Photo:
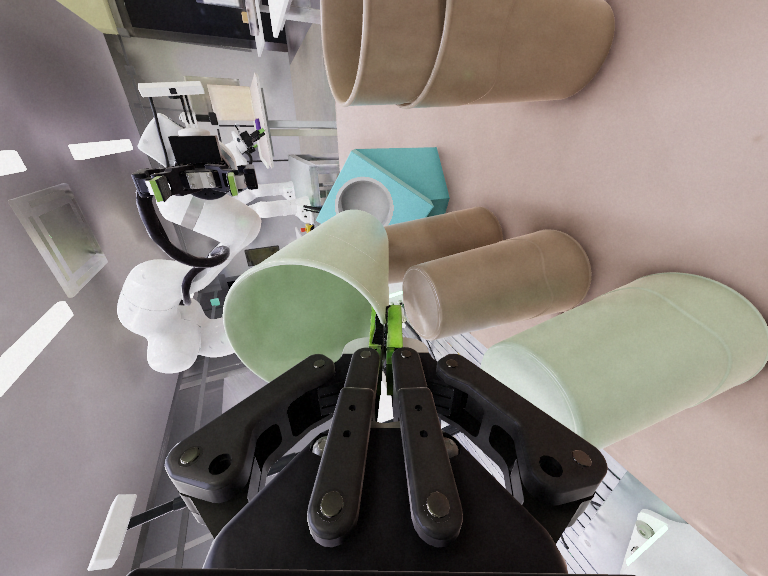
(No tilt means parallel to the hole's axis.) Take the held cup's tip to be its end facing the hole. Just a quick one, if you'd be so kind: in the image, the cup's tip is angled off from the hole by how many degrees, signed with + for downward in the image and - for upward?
+2°
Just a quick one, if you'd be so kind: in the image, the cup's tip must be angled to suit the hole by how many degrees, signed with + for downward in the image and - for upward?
-2°
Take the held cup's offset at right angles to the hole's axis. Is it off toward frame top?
No
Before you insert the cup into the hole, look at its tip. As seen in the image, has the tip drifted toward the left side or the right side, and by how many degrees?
The right side, 3 degrees
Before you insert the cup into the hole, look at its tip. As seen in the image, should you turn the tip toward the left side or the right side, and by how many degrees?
The left side, 3 degrees
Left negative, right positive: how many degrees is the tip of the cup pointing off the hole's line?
3°
